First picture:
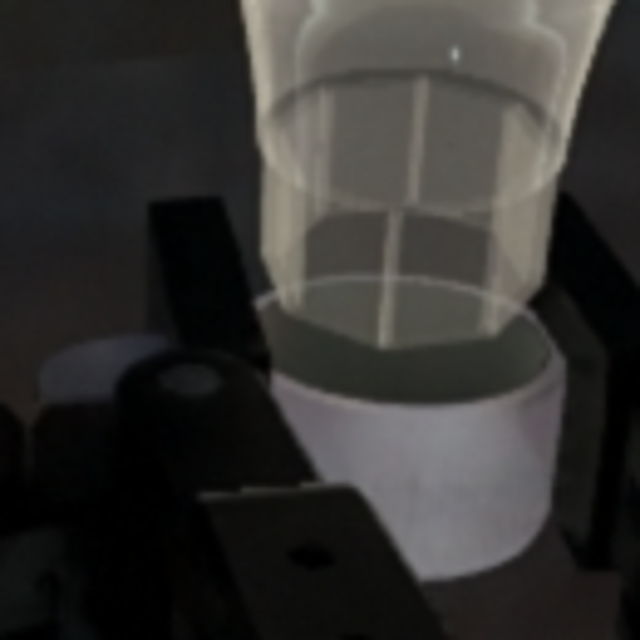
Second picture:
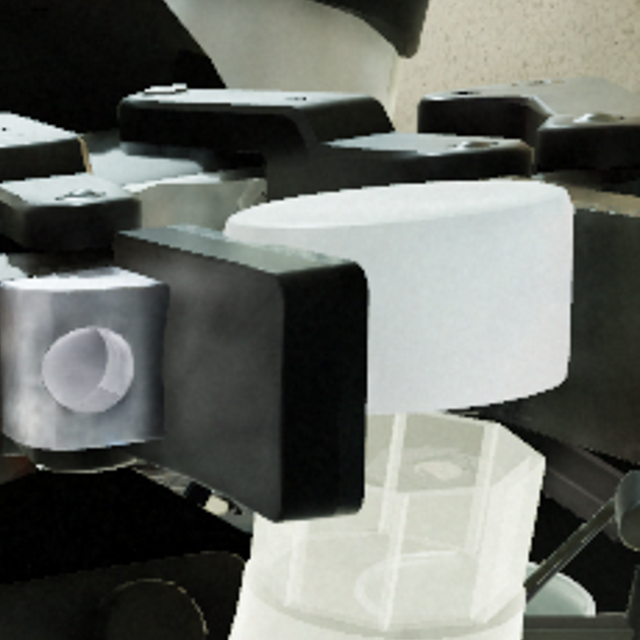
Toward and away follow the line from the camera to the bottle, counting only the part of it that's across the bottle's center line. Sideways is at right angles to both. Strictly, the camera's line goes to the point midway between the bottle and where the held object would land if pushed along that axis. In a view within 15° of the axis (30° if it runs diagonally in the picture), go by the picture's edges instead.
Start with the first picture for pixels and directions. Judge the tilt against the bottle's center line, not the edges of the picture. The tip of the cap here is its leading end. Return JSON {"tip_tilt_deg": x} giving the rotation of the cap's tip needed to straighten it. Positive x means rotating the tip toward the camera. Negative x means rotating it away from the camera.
{"tip_tilt_deg": 11}

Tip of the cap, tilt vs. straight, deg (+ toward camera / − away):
-11°

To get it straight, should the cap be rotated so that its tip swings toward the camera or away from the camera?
Toward the camera

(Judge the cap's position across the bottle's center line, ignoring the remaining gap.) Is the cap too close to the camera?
Yes.

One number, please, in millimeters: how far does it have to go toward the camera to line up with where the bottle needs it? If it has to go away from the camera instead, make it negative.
-2.8 mm
